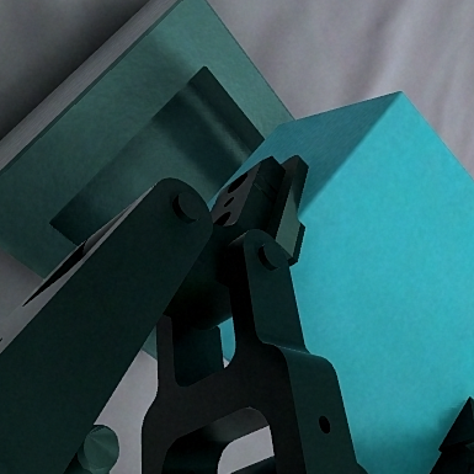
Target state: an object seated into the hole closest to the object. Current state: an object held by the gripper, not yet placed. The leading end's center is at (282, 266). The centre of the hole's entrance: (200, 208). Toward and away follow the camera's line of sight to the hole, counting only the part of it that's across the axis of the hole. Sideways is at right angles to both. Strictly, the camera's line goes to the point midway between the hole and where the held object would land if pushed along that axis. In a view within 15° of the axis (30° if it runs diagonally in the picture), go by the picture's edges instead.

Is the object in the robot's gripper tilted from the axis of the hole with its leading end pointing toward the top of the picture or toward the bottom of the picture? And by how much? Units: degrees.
down, 5°

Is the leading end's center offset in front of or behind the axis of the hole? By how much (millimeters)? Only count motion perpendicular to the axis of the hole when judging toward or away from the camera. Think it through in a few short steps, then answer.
Leading end at (282, 266), hole at (200, 208)
Gap along the axis ≈ 24.7 mm
Pushed straight in, it lands at (245, 249)
Its miss has a component of 57.6 px away from the viewer
Scale that way ≈ 2.3 px/mm
Offset = 57.6 / 2.3 = 25.0 mm
Final answer: behind, 25.0 mm

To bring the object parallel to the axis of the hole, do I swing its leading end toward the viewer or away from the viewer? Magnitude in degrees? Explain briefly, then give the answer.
Leading end at (282, 266)
50 mm back along its center line: (362, 288)
If it were straight, that would be at (386, 315)
The difference has a component of 28.3 px toward the viewer
At about 2.46 px/mm, that's 28.3 / 2.46 = 11.5 mm
Its rear end leans asin(11.5 / 50) = 13° that way, so its leading end points away from the viewer
Final answer: toward, 13°

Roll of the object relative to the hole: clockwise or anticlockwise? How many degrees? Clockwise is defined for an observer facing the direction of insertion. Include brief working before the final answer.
Across its leading end, its midline runs from (215, 351) to (342, 190)
Matched to the hole, that would run from (216, 352) to (341, 190)
So it's rolled about 1° clockwise
Final answer: clockwise, 1°

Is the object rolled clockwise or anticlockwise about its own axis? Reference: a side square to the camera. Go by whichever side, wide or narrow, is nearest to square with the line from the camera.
clockwise
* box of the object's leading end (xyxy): [134, 121, 399, 409]
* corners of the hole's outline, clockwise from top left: (203, 62), (312, 198), (197, 342), (47, 223)
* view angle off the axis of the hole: 29°
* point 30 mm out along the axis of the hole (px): (244, 226)
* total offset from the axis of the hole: 25.9 mm
